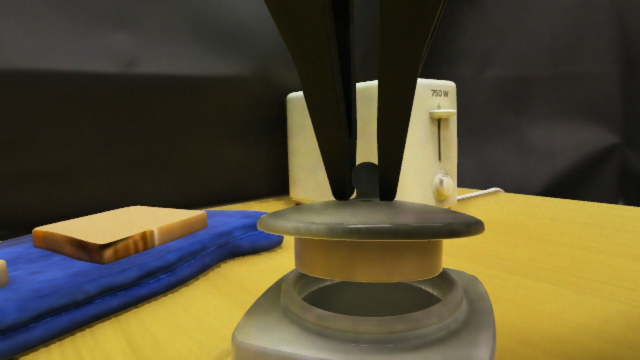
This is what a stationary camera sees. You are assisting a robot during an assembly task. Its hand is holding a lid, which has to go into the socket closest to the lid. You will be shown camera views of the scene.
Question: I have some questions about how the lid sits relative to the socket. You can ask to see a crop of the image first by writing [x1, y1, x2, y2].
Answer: [230, 40, 550, 360]
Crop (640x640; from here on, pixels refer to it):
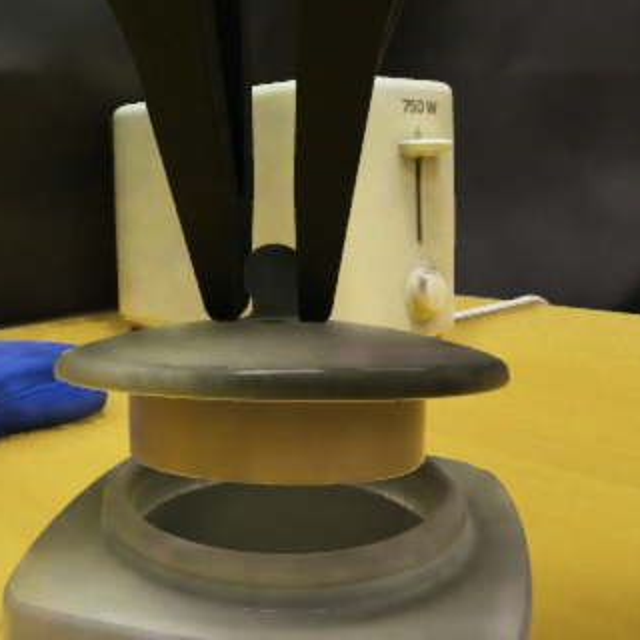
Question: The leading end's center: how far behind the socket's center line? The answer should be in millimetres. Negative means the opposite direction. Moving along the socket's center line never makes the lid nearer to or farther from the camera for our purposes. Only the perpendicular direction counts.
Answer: -6.5
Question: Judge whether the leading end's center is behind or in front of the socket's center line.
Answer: In front
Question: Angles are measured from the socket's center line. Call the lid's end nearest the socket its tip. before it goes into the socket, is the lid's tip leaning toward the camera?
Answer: yes
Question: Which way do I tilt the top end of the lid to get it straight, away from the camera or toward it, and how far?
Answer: Toward the camera, 10 degrees
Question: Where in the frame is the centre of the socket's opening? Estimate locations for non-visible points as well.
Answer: (278, 480)
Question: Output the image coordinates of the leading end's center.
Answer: (274, 454)
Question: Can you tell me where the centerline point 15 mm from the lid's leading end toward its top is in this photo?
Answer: (274, 336)
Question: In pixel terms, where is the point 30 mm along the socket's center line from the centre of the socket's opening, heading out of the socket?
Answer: (274, 260)
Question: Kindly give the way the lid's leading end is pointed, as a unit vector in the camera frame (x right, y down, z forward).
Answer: [-0.01, 1.00, -0.04]
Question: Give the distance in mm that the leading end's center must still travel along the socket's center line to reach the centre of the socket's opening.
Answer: 5.9 mm
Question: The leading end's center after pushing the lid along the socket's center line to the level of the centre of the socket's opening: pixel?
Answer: (274, 499)
